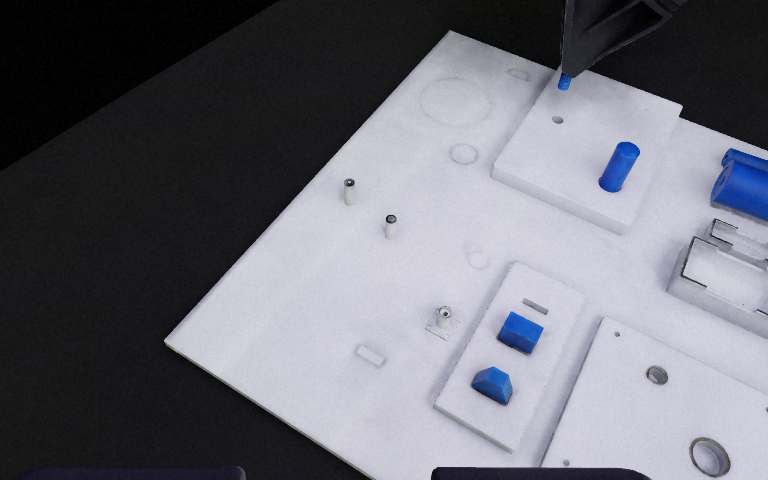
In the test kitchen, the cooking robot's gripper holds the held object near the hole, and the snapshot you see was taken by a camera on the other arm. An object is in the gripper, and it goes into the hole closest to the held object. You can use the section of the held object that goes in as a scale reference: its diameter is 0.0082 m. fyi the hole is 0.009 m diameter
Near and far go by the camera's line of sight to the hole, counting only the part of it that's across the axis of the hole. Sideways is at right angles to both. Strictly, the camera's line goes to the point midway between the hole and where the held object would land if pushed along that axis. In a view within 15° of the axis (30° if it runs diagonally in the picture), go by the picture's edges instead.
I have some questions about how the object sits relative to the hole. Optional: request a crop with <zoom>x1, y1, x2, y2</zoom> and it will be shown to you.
<zoom>500, 50, 600, 150</zoom>
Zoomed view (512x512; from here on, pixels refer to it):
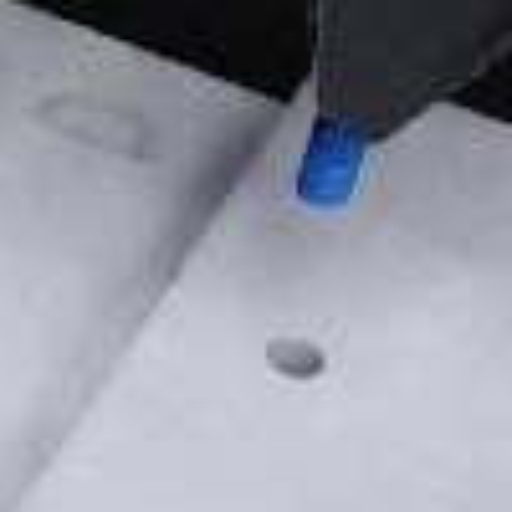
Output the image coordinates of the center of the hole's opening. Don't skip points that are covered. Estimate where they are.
[295, 356]
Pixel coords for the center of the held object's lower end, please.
[321, 191]
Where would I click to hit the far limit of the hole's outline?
[302, 338]
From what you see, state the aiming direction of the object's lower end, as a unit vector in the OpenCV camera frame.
[0.00, 0.60, 0.80]
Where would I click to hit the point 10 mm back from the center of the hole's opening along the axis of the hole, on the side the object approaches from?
[313, 307]
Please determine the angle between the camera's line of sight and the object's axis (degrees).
54°
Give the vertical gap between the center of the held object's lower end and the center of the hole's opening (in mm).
31.7 mm
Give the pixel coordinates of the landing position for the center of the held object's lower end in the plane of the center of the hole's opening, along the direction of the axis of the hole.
[263, 353]
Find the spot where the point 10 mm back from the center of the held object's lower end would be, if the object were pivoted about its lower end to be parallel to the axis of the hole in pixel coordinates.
[341, 136]
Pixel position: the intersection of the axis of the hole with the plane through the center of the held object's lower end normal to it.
[356, 194]
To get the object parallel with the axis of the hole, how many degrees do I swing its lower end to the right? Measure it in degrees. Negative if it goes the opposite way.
-2
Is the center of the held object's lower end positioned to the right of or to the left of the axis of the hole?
Left
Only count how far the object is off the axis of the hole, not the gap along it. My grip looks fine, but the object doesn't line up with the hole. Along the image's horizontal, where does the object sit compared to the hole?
To the left of it.
